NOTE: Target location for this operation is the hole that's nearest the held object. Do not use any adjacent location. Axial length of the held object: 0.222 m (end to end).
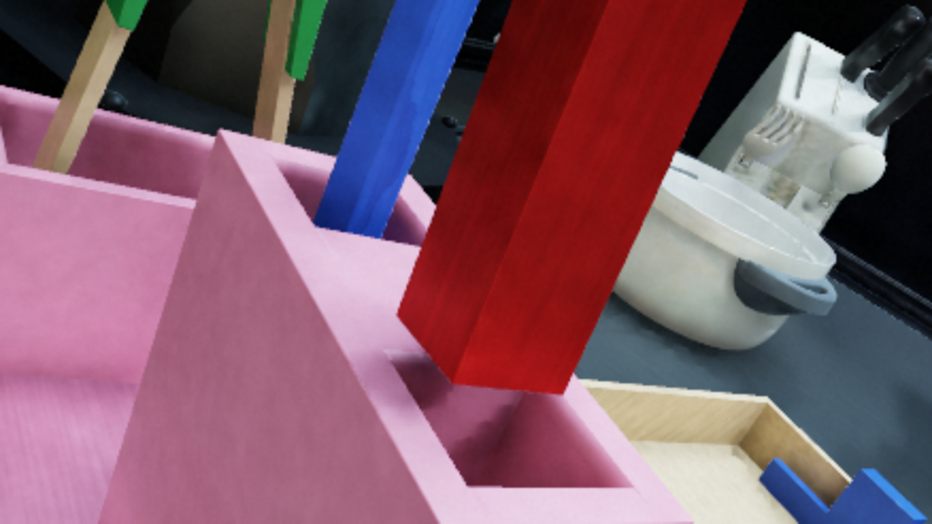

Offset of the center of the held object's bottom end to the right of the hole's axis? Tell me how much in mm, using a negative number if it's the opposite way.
-6.2
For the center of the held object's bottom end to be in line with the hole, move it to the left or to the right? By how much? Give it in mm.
6.2 mm right
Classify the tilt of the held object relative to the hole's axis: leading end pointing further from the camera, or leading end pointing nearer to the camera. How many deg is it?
4.5° nearer
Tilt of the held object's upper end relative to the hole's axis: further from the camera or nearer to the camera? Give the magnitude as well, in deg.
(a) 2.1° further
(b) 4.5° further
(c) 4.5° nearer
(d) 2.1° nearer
b
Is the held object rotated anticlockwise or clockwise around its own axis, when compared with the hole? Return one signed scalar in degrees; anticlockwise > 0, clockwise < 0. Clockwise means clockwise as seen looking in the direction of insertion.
-1.1
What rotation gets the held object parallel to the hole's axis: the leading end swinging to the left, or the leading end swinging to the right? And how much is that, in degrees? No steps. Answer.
3.9° left
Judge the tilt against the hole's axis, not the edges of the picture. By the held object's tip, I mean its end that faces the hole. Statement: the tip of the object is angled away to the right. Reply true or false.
true
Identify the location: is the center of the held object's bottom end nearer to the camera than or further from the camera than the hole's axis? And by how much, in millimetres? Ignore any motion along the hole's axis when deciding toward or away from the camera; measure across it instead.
1.3 mm further
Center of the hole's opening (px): (508, 417)
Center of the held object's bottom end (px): (478, 356)
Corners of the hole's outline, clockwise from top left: (388, 351), (537, 367), (629, 485), (469, 483)
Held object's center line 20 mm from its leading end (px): (547, 189)
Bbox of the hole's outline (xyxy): [388, 351, 629, 485]
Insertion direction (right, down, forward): [-0.42, 0.79, 0.44]
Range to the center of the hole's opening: 10.3 cm
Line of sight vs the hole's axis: 61.5°
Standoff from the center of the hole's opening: 4.5 mm
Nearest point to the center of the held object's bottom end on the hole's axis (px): (525, 386)
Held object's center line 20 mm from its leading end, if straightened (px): (557, 198)
